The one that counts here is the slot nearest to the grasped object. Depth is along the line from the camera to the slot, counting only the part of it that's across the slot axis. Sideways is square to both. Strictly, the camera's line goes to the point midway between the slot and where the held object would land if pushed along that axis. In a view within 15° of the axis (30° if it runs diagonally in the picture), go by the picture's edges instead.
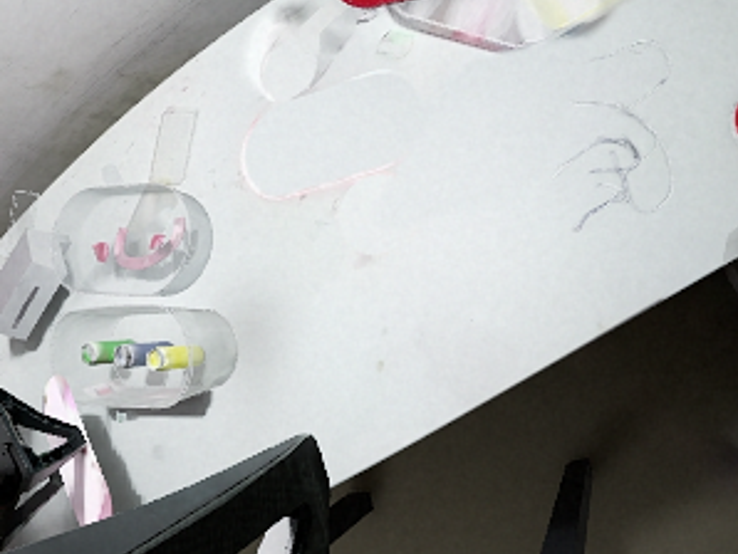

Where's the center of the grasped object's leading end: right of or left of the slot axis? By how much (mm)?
Hard to tell from this view: somewhere between 0 mm and 10 mm right. I'd look again from closer, or from another side.
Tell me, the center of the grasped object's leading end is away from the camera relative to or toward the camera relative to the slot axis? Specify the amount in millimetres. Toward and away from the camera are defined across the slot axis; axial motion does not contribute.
Unclear from this view: probably between 25 mm toward and 12 mm toward. I'd look again from closer, or from another side.
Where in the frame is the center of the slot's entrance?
x=24, y=307
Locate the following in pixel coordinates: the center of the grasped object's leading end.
x=48, y=382
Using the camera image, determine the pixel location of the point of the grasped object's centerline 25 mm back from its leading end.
x=56, y=409
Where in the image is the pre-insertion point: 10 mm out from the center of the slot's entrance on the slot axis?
x=27, y=316
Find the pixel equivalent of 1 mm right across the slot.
1.1
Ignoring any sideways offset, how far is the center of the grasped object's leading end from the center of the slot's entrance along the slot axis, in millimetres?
Unclear from this far: roughly 40 to 101 mm. A closer look would help.
